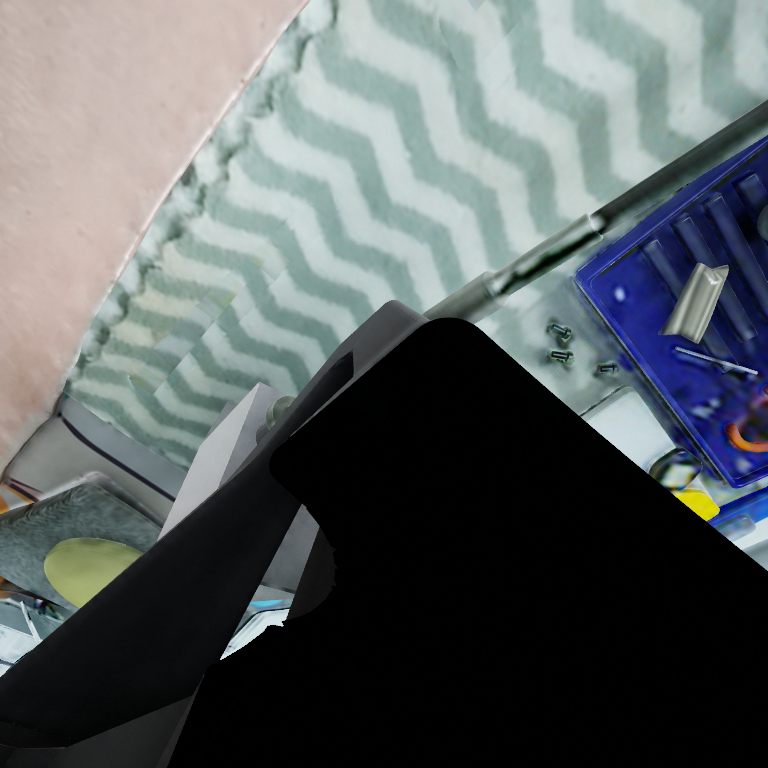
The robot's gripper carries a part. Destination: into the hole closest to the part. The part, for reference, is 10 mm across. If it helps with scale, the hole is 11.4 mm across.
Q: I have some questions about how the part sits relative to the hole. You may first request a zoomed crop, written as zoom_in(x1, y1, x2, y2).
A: zoom_in(220, 380, 320, 480)
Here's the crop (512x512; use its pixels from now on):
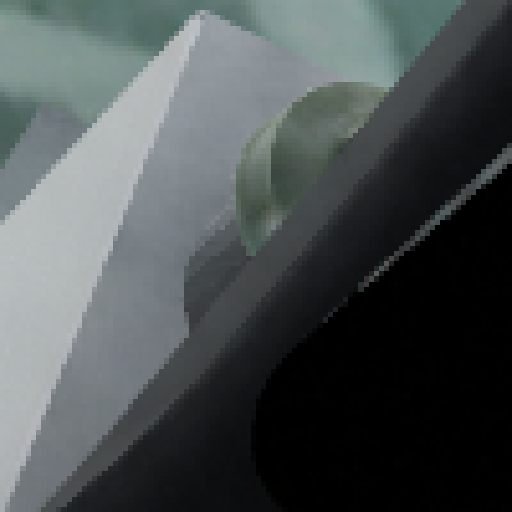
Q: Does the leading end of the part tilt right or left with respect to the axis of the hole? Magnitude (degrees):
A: Left, 5.9 degrees
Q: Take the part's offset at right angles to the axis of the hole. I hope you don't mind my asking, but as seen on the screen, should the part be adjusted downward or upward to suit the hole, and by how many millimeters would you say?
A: Downward, 1.6 mm
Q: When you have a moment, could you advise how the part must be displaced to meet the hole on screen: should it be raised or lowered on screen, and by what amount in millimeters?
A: Lowered, 1.6 mm
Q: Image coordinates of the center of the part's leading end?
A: [325, 215]
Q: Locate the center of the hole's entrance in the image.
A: [300, 303]
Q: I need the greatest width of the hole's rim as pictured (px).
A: 240 px
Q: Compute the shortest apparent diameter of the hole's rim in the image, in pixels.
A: 217 px
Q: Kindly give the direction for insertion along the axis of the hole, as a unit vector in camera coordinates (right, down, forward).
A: [-0.58, 0.40, 0.71]
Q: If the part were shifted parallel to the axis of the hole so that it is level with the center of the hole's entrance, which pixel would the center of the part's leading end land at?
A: [266, 263]
